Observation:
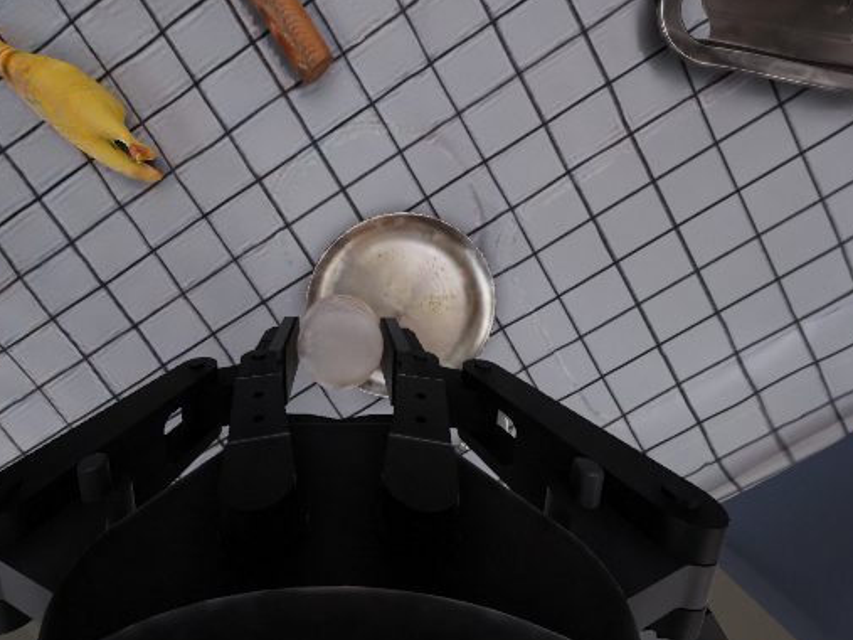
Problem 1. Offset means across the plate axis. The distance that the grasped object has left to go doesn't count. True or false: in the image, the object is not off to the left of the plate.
False
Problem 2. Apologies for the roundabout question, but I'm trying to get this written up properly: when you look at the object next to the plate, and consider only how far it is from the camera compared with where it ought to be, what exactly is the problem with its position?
It's too close to the camera
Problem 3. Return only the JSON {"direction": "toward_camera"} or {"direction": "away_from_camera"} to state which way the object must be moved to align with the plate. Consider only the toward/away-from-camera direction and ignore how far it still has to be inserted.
{"direction": "away_from_camera"}
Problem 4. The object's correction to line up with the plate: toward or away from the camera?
Away
